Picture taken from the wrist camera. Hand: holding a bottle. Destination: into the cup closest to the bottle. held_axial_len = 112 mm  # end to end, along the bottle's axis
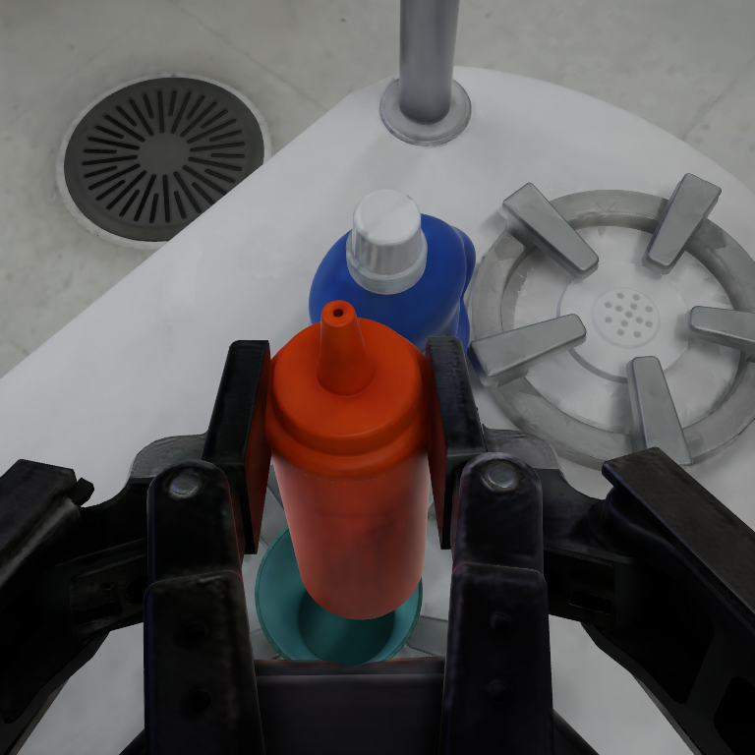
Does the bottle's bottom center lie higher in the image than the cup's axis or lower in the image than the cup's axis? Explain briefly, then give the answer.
Bottom at [361, 558], cup at [338, 589]
Gap along the axis ≈ 12.7 mm
Pushed straight in, it lands at [362, 566]
Its miss has a component of 22.7 px up in the image
Scale that way ≈ 3.49 px/mm
Offset = 22.7 / 3.49 = 6.5 mm
Answer: higher
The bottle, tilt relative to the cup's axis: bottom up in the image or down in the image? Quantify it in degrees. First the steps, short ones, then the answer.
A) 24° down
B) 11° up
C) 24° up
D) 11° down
Bottom at [361, 558]
50 mm back along its center line: [354, 477]
If it were straight, that would be at [356, 517]
The difference has a component of 41.0 px up in the image
At about 4.34 px/mm, that's 41.0 / 4.34 = 9.4 mm
Its tail end leans asin(9.4 / 50) = 11° that way, so its bottom points down in the image
Answer: D
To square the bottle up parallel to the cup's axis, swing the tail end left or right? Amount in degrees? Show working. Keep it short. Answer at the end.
Bottom at [361, 558]
50 mm back along its center line: [354, 477]
If it were straight, that would be at [356, 517]
The difference has a component of 2.4 px left
At about 4.43 px/mm, that's 2.4 / 4.43 = 0.5 mm
Its tail end leans asin(0.5 / 50) = 1° that way, so its bottom points right
Answer: right, 1°
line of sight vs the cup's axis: 9°
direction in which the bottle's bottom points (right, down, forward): [0.02, 0.55, 0.83]
